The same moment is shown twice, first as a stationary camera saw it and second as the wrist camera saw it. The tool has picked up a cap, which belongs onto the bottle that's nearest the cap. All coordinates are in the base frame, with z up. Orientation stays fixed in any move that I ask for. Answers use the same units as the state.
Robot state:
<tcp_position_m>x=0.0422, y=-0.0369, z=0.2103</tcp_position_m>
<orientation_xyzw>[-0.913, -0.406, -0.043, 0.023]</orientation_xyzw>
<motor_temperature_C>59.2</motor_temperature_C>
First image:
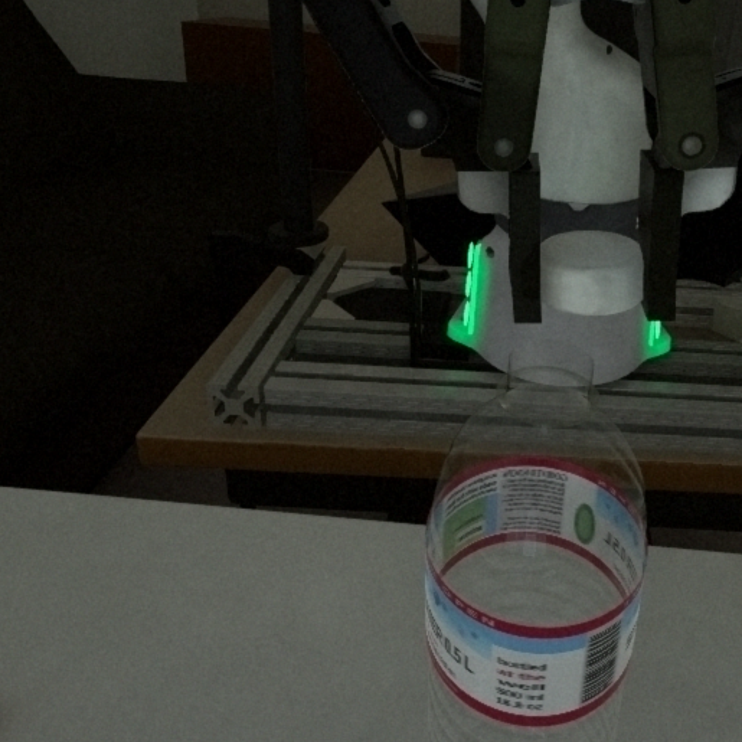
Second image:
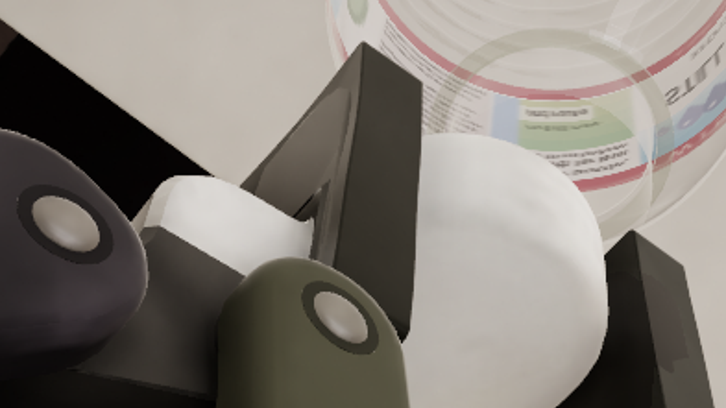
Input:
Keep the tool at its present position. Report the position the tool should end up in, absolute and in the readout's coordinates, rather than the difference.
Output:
x=0.0422, y=-0.0369, z=0.2103
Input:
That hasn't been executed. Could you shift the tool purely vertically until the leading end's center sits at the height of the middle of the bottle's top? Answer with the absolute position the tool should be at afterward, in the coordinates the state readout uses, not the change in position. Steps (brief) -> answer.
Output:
Now at x=0.0422, y=-0.0369, z=0.2103
Move by x=0.0000, y=0.0000, z=-0.0194
x: 0.0422 + 0.0000 = 0.0422
y: -0.0369 + 0.0000 = -0.0369
z: 0.2103 - 0.0194 = 0.1909
Answer: x=0.0422, y=-0.0369, z=0.1909
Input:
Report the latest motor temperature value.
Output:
59.2 C
